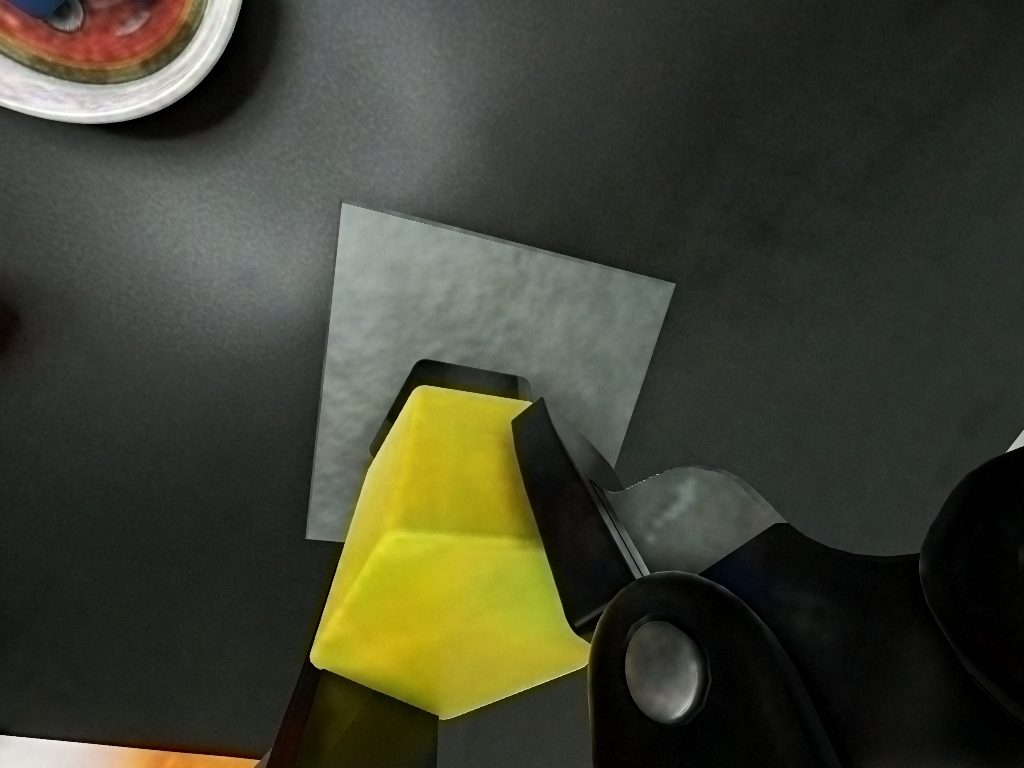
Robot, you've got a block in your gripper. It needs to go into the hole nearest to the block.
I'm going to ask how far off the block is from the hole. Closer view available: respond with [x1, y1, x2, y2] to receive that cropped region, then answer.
[230, 260, 690, 720]
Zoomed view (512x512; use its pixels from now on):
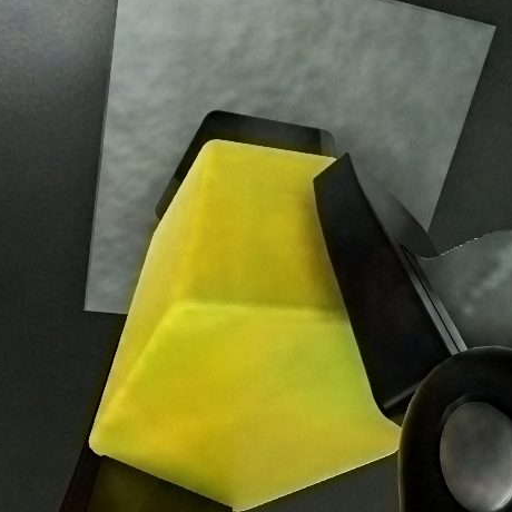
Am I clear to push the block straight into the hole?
Not yet. Tilt the block's rear end 8° toward the camera, pivoting on its leading end. Then slide it straight in.
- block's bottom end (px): (259, 223)
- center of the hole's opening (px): (257, 198)
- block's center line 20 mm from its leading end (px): (262, 297)
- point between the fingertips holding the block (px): (269, 274)
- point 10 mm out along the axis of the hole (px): (257, 219)
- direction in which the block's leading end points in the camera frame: [-0.13, -0.43, 0.89]
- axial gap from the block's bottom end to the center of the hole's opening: 12.2 mm
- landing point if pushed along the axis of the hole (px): (258, 197)
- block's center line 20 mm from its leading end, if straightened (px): (262, 284)
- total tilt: 8°
